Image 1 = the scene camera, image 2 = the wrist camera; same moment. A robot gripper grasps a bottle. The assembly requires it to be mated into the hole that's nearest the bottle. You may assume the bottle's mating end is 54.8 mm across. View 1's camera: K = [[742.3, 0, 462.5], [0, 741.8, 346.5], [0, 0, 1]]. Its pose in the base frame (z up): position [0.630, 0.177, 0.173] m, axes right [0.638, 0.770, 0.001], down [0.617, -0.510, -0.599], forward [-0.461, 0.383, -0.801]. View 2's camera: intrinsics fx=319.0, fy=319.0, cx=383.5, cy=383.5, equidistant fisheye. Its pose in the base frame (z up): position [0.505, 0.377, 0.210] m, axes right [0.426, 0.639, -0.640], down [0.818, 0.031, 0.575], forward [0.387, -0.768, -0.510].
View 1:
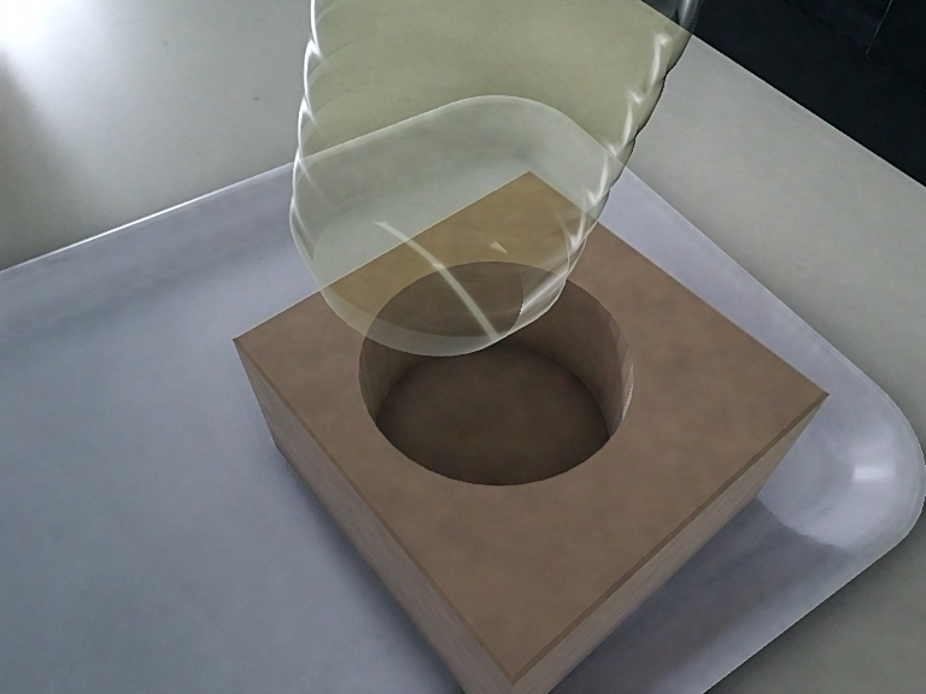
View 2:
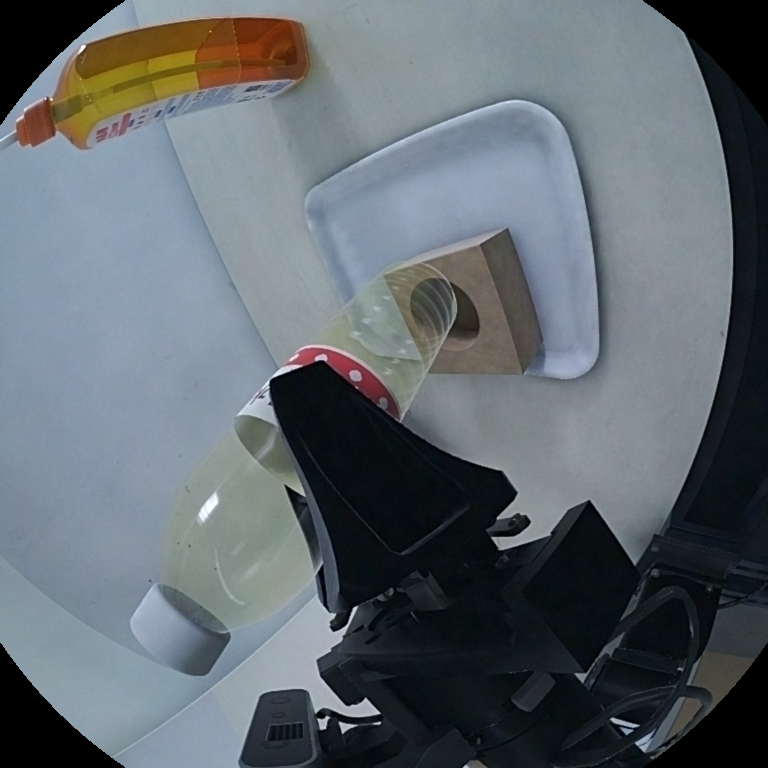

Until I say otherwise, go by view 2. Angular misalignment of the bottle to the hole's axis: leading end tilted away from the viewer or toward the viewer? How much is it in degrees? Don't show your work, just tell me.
10° away

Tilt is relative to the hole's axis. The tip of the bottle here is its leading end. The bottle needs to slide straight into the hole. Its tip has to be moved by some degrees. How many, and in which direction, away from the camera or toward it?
10 degrees, toward the camera.

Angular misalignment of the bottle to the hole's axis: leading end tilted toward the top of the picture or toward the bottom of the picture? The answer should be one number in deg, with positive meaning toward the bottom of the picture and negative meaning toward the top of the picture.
-11
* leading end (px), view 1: (421, 272)
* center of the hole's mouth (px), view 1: (495, 361)
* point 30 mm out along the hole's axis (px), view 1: (502, 259)
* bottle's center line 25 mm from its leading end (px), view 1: (450, 175)
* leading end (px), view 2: (420, 293)
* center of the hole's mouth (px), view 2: (443, 316)
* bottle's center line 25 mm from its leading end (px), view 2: (405, 312)
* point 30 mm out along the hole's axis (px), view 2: (417, 337)
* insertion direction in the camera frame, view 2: [0.64, -0.57, 0.51]
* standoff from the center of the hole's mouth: 10 mm
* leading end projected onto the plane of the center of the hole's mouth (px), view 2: (428, 287)
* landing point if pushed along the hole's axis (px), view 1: (423, 303)
